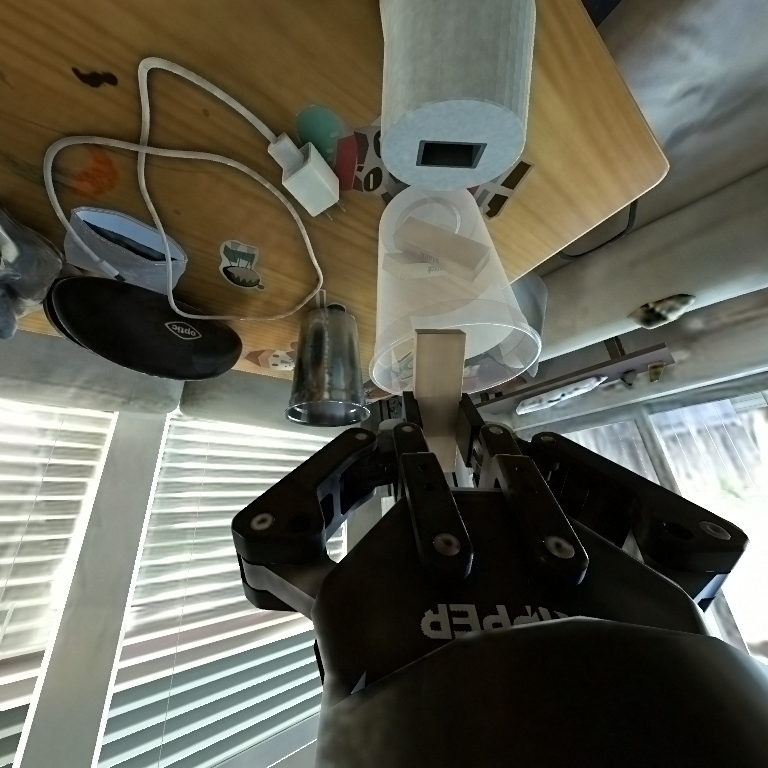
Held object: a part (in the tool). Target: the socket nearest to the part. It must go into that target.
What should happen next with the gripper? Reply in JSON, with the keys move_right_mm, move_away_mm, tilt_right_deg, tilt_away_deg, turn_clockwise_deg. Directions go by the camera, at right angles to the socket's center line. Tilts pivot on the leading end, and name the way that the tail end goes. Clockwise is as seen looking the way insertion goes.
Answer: {"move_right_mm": -0.5, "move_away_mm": -4.2, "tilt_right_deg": 0, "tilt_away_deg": -13, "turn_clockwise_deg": 0}
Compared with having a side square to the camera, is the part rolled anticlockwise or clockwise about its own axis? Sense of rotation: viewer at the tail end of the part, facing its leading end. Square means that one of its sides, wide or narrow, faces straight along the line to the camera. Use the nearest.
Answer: clockwise
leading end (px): [439, 331]
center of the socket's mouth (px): [449, 155]
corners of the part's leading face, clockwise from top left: [414, 328], [460, 329], [467, 333], [416, 333]
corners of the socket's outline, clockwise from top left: [424, 142], [481, 145], [471, 166], [420, 164]
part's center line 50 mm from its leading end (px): [434, 424]
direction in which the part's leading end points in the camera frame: [0.00, -0.95, -0.31]
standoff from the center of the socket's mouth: 78 mm
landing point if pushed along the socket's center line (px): [450, 161]
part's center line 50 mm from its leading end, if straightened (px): [433, 431]
